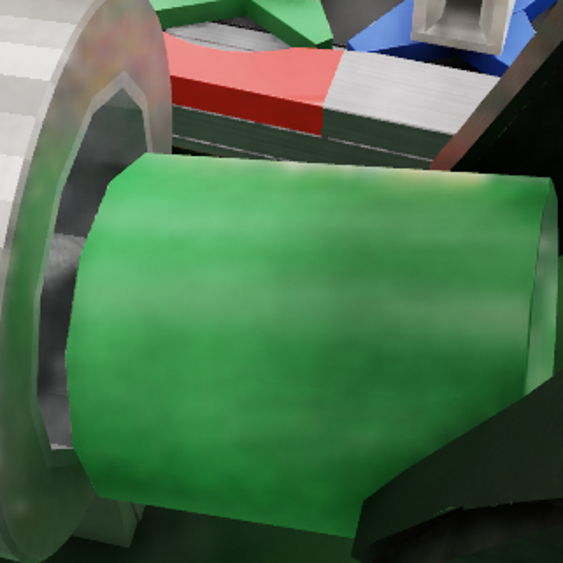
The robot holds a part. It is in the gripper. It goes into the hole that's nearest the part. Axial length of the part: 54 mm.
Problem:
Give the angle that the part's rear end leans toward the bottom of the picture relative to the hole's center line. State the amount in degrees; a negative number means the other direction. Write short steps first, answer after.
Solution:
Leading end at (136, 325)
50 mm back along its center line: (508, 366)
If it were straight, that would be at (507, 391)
The difference has a component of 25.3 px toward the top of the picture
At about 7.94 px/mm, that's 25.3 / 7.94 = 3.2 mm
Its rear end leans asin(3.2 / 50) = 4° that way, so its leading end points toward the bottom of the picture
=> -4
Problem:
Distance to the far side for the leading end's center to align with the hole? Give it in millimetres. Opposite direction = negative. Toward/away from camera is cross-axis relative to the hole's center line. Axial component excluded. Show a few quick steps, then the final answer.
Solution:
Leading end at (136, 325), hole at (99, 269)
Gap along the axis ≈ 3.8 mm
Pushed straight in, it lands at (109, 320)
Its miss has a component of 18.9 px to the far side
Scale that way ≈ 1.84 px/mm
Offset = 18.9 / 1.84 = 10.3 mm
=> -10.3
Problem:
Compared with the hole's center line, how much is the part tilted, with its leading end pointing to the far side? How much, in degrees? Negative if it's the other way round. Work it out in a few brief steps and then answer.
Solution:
If it were straight, the part would be seen about 77° from end-on
It's seen about 69° from end-on
Its rear end leans 77 - 69 = 8° to the near side, so its leading end points to the far side
=> 8
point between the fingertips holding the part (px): (419, 389)
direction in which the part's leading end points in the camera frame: [-0.93, -0.05, 0.35]
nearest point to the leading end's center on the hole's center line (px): (127, 274)
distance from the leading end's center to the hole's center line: 12.1 mm
